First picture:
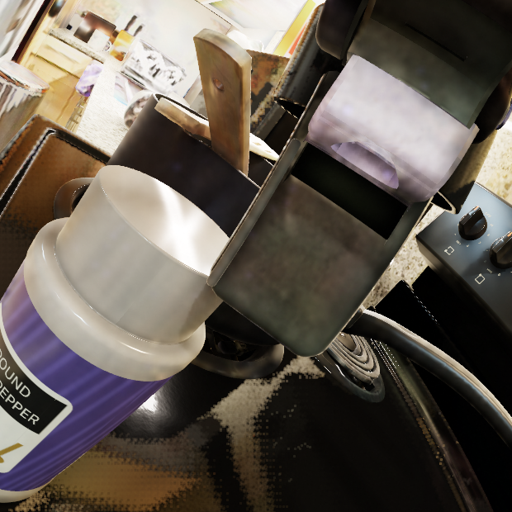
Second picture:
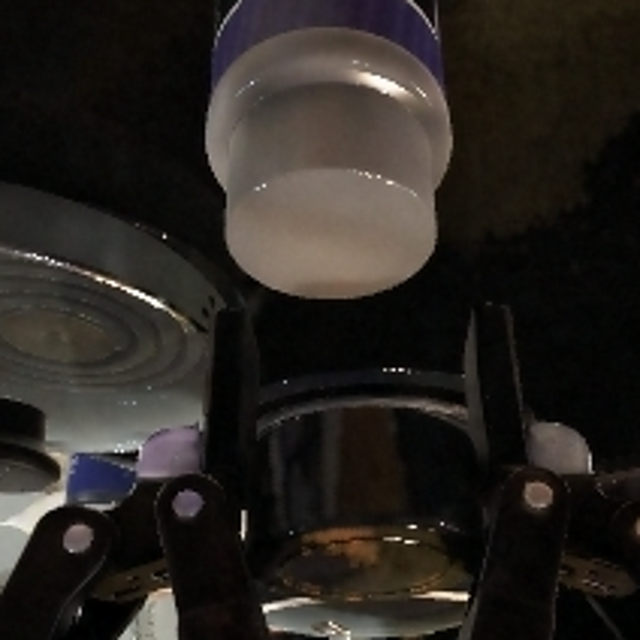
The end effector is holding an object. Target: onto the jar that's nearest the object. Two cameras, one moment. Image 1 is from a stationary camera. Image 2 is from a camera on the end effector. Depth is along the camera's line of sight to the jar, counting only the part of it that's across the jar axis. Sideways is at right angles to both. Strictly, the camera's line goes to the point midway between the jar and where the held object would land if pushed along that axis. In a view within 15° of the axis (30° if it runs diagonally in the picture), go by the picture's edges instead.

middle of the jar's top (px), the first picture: [175, 218]
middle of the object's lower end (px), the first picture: [365, 153]
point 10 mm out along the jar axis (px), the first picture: [202, 181]
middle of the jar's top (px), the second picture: [331, 243]
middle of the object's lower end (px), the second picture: [362, 464]
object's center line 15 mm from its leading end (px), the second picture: [365, 536]
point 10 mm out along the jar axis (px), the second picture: [332, 289]
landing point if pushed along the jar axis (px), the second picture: [357, 308]
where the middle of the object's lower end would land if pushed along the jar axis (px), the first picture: [260, 285]

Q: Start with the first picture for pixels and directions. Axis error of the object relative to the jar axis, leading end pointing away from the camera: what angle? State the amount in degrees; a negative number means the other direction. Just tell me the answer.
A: -1

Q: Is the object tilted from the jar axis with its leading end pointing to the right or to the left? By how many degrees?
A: 8° right

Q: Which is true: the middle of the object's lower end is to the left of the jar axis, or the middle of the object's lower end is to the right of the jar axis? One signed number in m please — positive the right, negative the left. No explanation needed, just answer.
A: 0.0234
